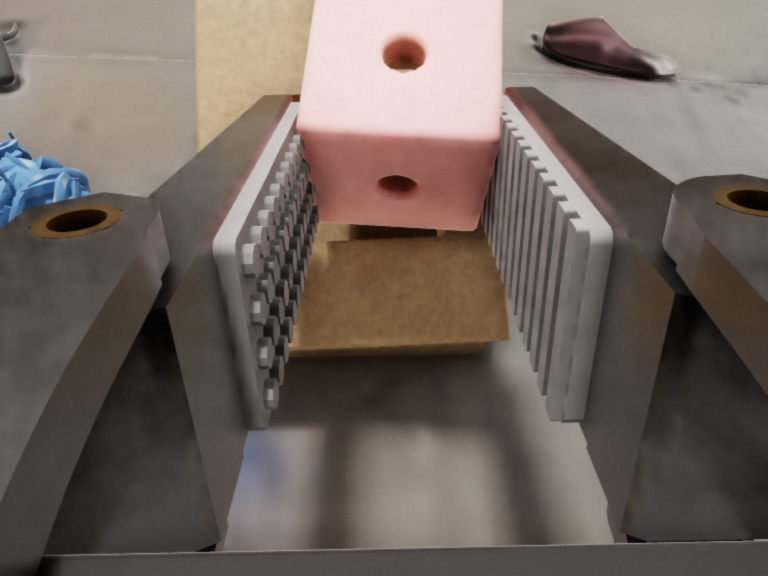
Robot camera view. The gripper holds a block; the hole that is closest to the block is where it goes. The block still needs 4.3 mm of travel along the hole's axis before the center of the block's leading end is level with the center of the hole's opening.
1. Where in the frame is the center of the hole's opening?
(366, 164)

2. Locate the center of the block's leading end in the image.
(401, 160)

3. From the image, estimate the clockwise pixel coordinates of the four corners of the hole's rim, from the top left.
(287, 94), (437, 88), (445, 235), (292, 243)

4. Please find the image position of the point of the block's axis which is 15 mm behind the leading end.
(402, 112)

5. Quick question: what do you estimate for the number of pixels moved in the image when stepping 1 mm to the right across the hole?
5.0

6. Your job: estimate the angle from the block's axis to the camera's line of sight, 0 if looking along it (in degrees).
33

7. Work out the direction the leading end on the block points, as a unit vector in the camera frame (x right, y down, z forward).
[0.01, 0.36, 0.93]

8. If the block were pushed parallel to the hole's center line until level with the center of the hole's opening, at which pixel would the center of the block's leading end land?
(400, 167)

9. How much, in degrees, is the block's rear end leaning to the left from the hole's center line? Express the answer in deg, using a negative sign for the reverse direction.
1

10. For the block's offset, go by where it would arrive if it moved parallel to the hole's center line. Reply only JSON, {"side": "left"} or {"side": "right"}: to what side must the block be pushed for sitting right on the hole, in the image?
{"side": "left"}

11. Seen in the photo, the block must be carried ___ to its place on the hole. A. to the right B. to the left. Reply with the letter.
B

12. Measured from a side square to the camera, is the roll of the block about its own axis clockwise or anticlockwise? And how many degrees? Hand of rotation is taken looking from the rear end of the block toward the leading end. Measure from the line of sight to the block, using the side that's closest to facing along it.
2° clockwise

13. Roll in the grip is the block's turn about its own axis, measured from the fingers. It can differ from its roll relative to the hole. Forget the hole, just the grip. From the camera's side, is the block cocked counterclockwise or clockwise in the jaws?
clockwise

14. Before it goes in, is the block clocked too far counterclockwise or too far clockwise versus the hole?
clockwise

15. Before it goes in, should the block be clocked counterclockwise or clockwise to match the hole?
counterclockwise

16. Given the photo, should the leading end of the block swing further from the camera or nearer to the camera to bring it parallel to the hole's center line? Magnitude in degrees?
16° further
